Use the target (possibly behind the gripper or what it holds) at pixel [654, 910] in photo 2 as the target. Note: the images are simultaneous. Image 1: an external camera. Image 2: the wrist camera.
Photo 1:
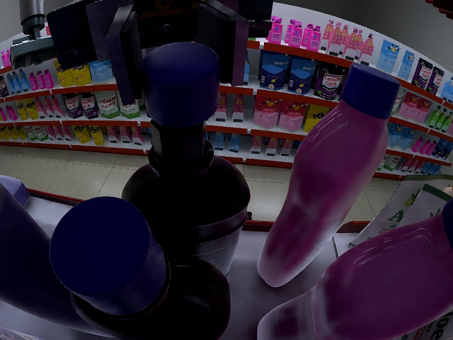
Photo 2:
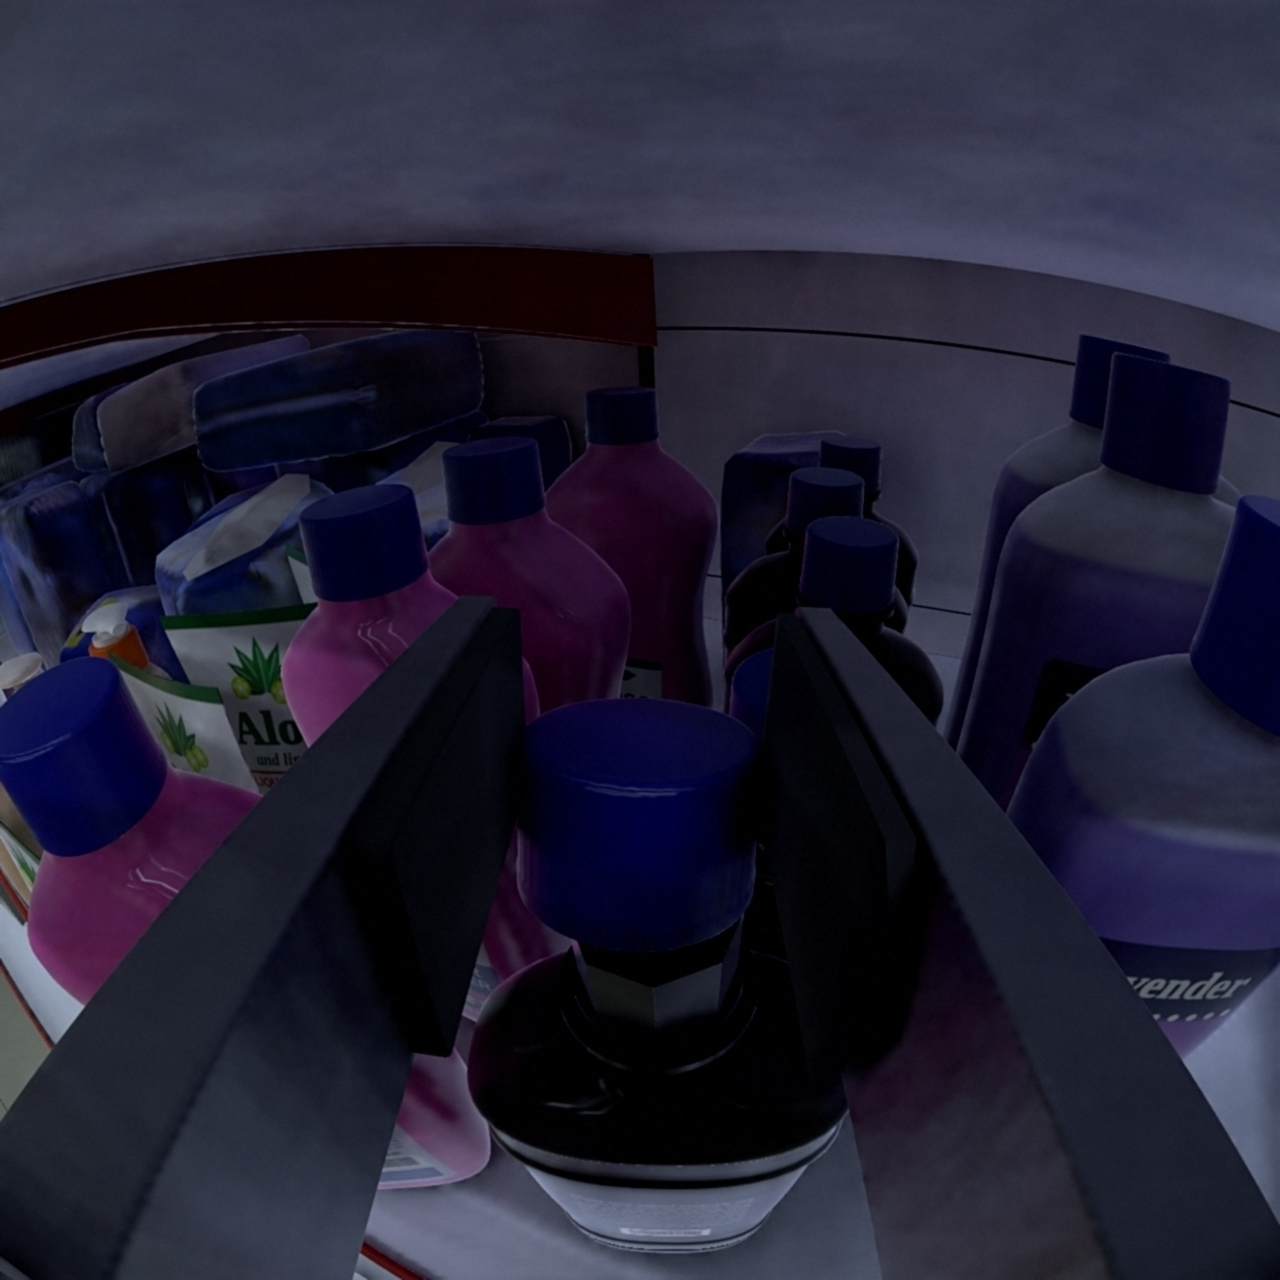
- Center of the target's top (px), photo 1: (178, 118)
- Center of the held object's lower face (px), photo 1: (182, 100)
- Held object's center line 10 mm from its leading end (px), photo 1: (180, 80)
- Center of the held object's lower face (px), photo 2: (635, 877)
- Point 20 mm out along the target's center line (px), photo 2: (649, 801)
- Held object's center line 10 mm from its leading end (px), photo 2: (638, 806)
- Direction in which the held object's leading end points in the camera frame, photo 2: [-0.03, 0.97, 0.23]
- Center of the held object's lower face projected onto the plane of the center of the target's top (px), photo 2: (638, 913)
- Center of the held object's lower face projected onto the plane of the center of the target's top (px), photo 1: (183, 116)
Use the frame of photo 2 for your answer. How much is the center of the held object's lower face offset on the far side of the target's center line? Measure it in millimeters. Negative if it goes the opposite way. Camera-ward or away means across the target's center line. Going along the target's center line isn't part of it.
0
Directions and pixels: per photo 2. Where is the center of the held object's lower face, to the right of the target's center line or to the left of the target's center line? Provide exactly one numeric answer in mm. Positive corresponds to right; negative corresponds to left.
-2
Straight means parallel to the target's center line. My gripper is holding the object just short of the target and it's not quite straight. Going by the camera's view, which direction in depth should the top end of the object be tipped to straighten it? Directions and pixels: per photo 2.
Toward the camera
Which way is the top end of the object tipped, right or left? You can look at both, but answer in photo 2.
It's tipped right.
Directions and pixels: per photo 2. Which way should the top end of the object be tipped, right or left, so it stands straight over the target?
It should be tipped left.
